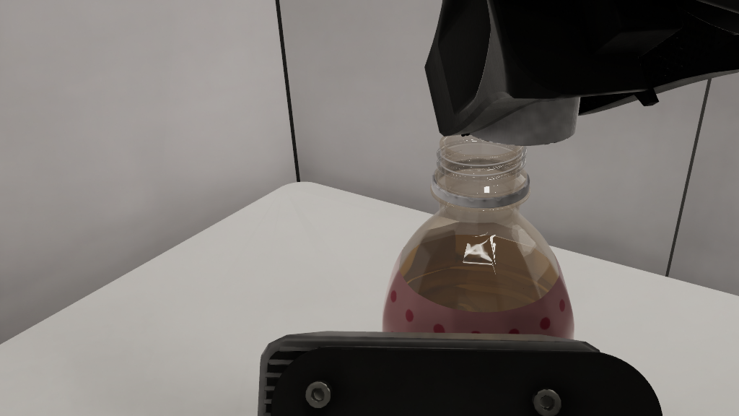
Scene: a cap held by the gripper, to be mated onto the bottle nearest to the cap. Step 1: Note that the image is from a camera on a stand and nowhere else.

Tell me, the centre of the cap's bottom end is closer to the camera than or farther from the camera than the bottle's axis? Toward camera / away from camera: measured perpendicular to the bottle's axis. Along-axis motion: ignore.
Closer

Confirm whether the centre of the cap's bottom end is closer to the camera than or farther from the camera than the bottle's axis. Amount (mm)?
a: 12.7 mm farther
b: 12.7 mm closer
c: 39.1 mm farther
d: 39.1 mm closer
b

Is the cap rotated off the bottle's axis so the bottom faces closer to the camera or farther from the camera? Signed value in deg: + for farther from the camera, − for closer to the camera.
-1

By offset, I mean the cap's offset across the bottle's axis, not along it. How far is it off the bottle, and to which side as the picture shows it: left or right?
10.0 mm to the right

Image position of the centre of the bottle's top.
(480, 140)

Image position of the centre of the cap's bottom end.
(517, 126)

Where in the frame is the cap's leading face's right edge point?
(575, 128)

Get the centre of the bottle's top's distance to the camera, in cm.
18.4 cm

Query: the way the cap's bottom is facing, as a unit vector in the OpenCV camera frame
[0.03, 0.89, 0.45]

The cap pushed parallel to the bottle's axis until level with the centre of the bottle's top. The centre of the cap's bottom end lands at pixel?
(515, 158)

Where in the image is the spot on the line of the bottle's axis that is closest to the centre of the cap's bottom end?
(481, 110)

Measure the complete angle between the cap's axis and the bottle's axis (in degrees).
2 degrees
